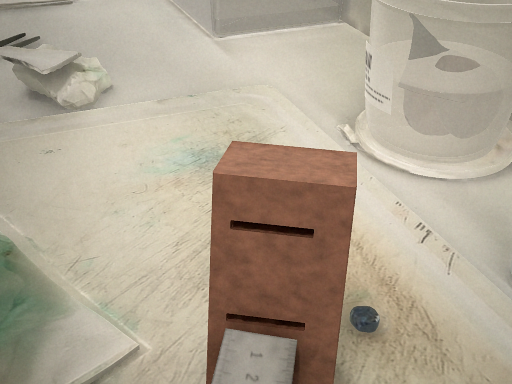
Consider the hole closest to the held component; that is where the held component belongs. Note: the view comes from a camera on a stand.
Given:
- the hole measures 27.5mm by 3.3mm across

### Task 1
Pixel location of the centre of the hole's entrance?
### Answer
(265, 322)

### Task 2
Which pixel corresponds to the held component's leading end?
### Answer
(261, 334)

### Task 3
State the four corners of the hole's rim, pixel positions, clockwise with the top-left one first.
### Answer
(226, 313), (305, 323), (304, 331), (226, 321)

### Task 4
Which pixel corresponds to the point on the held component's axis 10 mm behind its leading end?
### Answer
(257, 355)

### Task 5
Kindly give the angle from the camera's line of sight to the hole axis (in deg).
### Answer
33 degrees

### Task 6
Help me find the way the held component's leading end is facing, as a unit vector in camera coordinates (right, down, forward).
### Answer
[0.14, -0.51, 0.85]

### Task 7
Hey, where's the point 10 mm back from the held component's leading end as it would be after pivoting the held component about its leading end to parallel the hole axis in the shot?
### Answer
(257, 351)

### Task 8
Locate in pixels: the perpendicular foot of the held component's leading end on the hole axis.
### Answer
(264, 324)

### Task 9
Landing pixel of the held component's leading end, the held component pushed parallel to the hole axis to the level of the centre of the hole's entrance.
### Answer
(261, 332)

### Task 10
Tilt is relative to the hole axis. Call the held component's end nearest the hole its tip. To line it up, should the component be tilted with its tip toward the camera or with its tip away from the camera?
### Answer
Tilt it 10° with its tip away from the camera.

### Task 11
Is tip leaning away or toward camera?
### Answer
toward

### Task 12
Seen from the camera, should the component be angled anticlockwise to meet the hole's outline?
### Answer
Yes

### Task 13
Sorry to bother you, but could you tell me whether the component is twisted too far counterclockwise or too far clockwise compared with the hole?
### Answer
Clockwise

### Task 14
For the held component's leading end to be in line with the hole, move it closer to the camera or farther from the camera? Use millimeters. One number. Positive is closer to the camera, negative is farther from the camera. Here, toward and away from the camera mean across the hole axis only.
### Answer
+4

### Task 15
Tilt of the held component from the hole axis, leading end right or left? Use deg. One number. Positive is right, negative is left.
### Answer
-2

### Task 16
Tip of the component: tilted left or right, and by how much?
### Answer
Left by 2°
